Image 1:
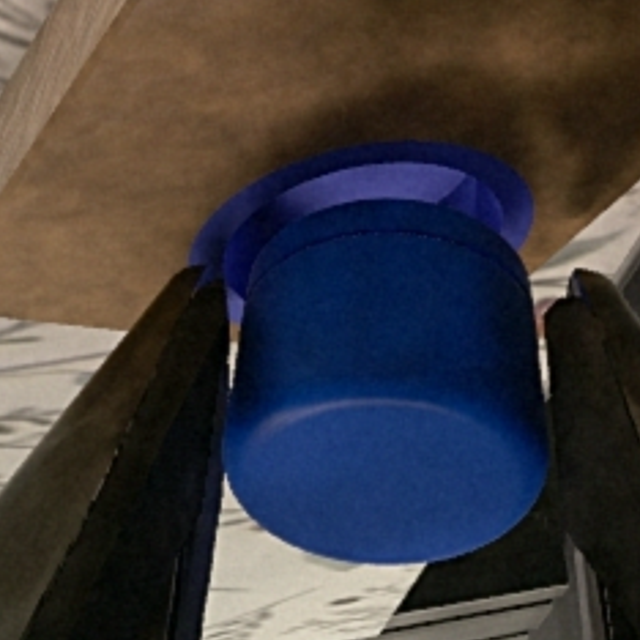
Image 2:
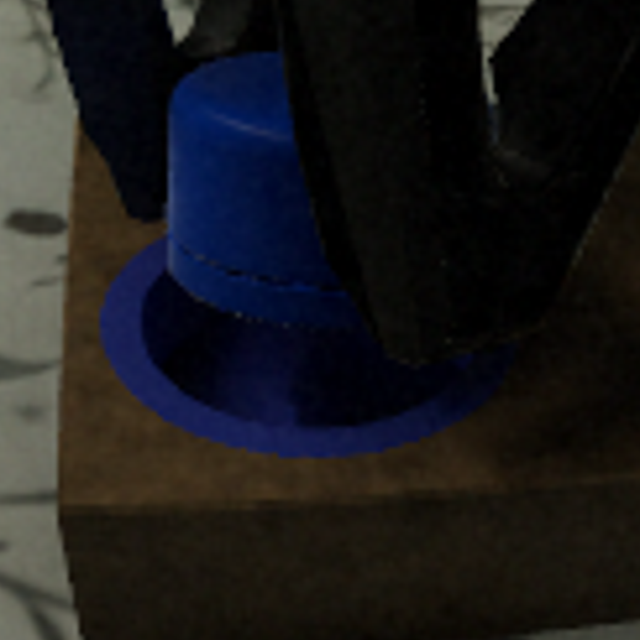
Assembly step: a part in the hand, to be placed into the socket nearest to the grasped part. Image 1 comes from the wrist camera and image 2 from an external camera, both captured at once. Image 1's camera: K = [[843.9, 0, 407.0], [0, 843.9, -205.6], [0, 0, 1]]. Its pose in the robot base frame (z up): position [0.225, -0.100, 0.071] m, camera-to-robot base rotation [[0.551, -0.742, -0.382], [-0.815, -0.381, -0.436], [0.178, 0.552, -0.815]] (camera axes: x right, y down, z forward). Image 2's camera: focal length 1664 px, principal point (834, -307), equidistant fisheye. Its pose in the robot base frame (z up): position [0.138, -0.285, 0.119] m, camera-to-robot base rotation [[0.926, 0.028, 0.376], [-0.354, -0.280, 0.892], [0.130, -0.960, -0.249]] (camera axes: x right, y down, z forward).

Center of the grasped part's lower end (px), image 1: (389, 297)
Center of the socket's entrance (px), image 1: (366, 247)
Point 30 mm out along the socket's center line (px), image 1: (415, 597)
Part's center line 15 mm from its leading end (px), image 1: (386, 454)
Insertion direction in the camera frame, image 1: [-0.18, -0.55, 0.81]
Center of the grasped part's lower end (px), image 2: (331, 266)
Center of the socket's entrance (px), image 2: (309, 319)
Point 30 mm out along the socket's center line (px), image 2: (305, 41)
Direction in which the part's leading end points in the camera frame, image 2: [-0.08, 1.00, 0.01]
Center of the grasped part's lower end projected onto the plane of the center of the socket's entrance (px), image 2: (332, 321)
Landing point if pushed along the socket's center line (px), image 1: (380, 238)
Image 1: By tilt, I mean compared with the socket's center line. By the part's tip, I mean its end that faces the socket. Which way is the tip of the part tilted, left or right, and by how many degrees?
Right, 9.7 degrees
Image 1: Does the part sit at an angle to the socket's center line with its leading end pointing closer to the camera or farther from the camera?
Farther
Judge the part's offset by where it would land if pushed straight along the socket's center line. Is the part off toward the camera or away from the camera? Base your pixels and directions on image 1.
toward the camera
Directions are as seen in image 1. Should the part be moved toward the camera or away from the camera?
away from the camera
